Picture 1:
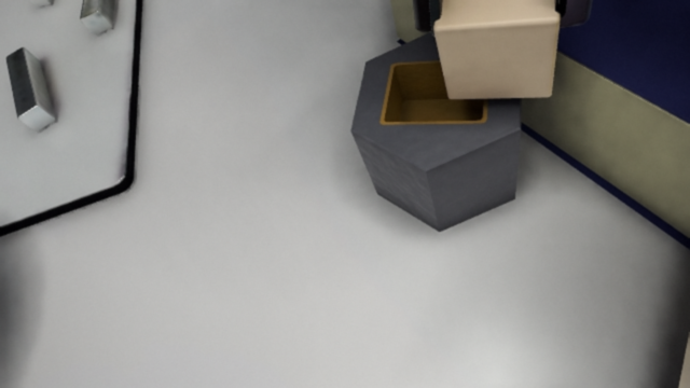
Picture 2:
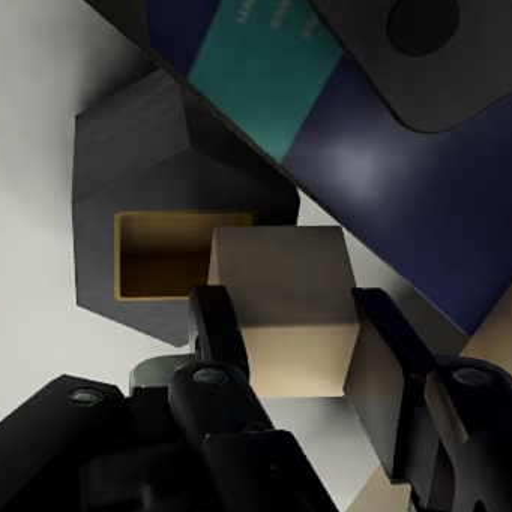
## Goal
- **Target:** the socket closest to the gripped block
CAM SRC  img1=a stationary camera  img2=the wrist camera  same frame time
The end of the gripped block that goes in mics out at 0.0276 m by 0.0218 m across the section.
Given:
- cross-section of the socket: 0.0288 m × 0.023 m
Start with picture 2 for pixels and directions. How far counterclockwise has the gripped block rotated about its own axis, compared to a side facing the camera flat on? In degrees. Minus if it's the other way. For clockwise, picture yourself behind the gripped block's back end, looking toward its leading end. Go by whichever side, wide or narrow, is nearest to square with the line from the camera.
-16

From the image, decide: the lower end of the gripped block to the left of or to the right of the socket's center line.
Right

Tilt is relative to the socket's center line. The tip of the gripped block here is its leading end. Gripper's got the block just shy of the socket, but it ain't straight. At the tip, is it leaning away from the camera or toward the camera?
Toward

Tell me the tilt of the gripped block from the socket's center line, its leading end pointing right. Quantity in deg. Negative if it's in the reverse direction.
1

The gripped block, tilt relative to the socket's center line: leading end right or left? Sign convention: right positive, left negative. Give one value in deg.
1

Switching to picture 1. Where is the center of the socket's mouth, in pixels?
[435, 90]

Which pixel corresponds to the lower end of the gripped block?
[499, 67]

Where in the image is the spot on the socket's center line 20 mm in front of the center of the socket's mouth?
[427, 40]

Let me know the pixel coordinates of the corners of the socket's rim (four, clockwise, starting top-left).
[394, 65], [486, 60], [482, 120], [383, 122]

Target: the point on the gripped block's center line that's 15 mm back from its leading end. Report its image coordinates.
[500, 30]

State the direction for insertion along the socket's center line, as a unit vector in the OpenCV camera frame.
[0.26, 0.49, 0.83]

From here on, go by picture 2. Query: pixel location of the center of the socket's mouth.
[183, 257]

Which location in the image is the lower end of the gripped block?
[271, 262]

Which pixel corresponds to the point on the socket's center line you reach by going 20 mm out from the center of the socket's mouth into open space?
[191, 314]

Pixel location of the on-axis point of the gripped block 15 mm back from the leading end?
[281, 311]

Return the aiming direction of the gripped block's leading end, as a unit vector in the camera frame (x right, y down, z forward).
[-0.03, -0.72, 0.70]

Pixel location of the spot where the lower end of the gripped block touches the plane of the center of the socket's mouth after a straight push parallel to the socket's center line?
[267, 246]

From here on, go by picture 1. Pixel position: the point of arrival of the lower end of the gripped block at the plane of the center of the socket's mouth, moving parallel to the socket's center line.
[499, 81]
